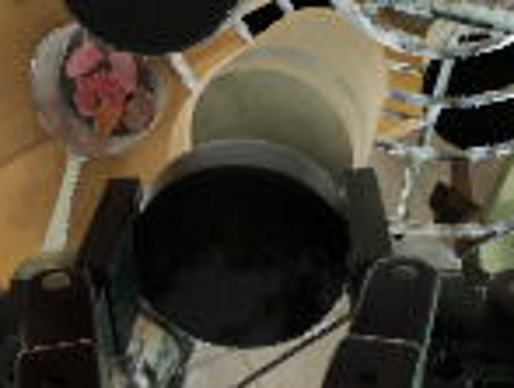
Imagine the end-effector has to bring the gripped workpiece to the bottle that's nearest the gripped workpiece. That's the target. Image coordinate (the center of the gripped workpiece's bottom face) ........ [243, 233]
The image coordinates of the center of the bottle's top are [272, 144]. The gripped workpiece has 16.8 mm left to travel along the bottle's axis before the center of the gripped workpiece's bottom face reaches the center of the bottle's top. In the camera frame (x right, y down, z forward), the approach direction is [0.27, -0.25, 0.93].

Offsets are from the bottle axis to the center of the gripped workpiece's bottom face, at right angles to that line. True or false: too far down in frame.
True
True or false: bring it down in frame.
False
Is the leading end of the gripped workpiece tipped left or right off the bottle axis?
left
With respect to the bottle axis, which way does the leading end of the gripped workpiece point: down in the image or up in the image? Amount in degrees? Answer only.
up, 9°
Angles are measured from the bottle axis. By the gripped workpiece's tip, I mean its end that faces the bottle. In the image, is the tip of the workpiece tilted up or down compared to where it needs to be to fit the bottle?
up
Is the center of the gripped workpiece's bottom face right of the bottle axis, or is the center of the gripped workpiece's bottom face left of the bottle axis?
left
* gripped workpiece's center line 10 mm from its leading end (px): [240, 260]
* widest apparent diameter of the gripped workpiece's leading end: 211 px
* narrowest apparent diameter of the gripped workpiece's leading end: 177 px
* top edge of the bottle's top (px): [274, 61]
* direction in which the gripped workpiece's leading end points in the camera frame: [0.09, -0.40, 0.91]
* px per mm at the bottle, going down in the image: 4.2
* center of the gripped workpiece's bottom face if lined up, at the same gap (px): [255, 167]
